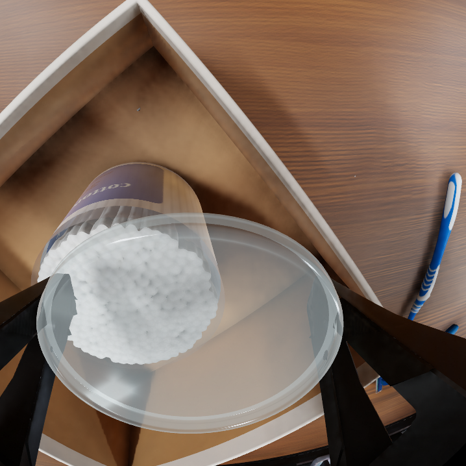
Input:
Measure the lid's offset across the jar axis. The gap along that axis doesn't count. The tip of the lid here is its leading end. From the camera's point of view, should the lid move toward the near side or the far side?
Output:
Toward the far side.
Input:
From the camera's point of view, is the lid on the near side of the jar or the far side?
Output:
The near side.
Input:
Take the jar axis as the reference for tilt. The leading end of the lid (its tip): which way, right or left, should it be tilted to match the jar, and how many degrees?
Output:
Left, 4°
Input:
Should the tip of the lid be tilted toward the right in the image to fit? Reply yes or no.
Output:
no
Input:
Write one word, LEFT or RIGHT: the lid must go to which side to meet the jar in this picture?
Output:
LEFT
